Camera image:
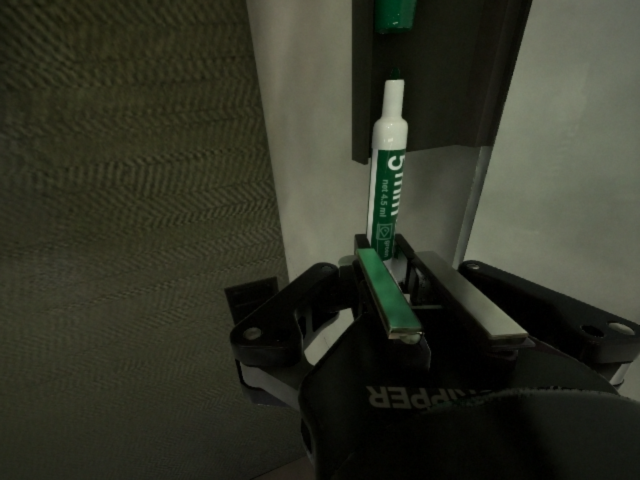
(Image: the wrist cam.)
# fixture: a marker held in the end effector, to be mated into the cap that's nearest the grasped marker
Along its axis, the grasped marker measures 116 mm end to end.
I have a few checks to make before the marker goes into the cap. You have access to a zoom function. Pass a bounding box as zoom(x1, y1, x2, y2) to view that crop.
zoom(340, 0, 490, 150)
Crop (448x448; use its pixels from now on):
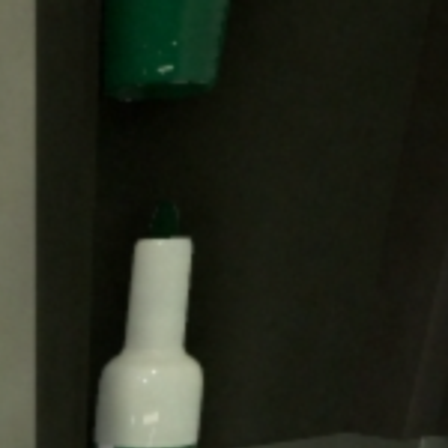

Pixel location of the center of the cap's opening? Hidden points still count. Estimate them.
[158, 91]

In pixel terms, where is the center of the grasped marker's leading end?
[167, 201]

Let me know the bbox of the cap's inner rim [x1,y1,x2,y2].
[110, 81, 208, 99]

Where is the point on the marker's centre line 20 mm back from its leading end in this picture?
[153, 345]

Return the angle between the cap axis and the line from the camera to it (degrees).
82°

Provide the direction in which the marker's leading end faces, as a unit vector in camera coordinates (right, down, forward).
[-0.03, -0.88, -0.48]

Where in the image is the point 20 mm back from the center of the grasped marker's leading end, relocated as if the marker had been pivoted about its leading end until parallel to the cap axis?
[152, 344]

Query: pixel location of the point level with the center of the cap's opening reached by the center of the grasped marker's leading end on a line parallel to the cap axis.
[178, 93]

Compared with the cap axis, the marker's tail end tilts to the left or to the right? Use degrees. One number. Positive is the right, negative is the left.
+1

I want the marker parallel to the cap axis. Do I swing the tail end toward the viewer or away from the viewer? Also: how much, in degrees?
Away, 2°

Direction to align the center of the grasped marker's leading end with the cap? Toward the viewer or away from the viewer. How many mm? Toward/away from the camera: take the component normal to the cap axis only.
Hard to tell from this view: probably between 7.0 mm toward and 4.0 mm away. A closer look or another angle would help.
